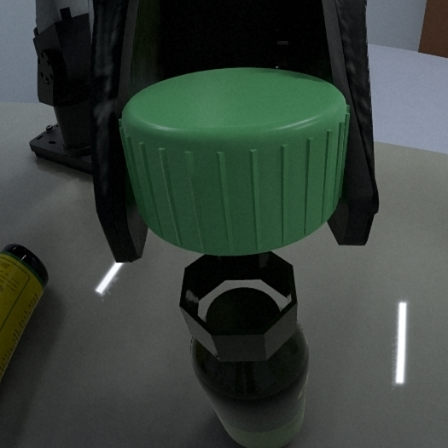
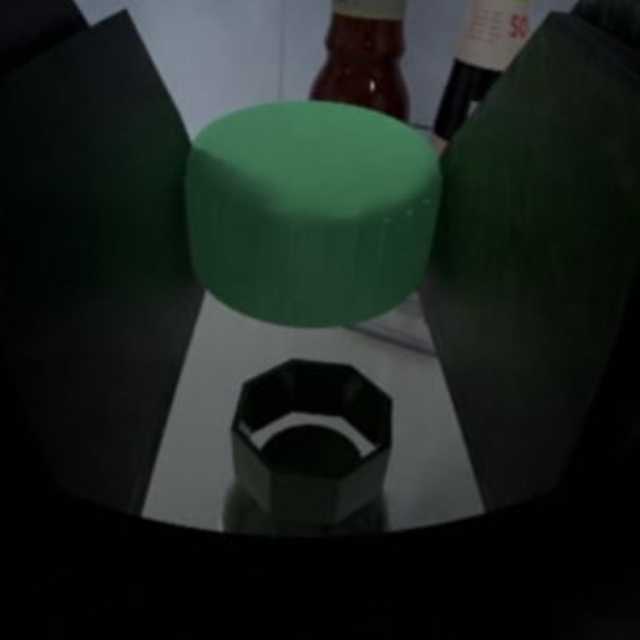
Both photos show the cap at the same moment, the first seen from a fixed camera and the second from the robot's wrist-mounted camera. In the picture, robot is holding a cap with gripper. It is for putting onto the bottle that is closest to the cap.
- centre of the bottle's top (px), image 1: (237, 285)
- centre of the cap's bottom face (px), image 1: (238, 186)
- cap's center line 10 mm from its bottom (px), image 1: (235, 136)
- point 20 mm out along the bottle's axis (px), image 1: (229, 228)
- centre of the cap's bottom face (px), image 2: (308, 248)
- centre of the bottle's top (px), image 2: (314, 413)
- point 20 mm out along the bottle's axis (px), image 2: (320, 330)
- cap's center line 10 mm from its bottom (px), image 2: (311, 193)
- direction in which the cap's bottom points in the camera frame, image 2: [-0.06, 0.79, 0.61]
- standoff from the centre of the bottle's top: 33 mm
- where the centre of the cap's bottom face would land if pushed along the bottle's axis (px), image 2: (300, 399)
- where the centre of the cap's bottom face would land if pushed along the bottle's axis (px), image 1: (249, 295)
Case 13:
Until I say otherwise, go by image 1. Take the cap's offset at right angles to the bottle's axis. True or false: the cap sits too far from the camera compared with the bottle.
False
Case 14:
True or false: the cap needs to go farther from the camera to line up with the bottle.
True
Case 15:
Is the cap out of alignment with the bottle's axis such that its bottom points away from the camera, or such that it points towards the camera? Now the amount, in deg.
4° towards
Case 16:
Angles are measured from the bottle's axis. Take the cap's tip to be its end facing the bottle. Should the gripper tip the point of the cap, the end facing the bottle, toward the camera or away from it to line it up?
Away from it
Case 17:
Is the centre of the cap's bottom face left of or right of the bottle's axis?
right
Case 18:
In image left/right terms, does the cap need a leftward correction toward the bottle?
Yes
